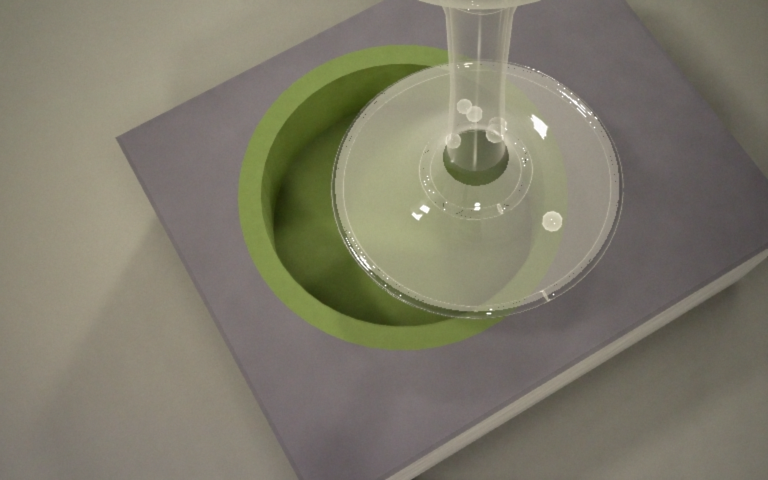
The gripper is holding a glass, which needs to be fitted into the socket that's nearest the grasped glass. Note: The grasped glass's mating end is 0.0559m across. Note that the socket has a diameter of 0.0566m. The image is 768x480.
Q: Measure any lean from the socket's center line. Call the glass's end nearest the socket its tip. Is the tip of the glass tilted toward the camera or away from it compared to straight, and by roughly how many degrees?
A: Toward the camera, 4°
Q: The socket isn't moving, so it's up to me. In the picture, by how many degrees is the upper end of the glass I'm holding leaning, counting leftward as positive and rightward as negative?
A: 5°
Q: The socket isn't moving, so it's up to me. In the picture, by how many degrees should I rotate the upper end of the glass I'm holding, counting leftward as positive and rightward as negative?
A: -5°
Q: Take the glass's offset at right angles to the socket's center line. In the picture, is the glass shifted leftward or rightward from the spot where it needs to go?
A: It's shifted rightward.
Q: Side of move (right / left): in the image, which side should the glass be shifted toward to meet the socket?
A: Left
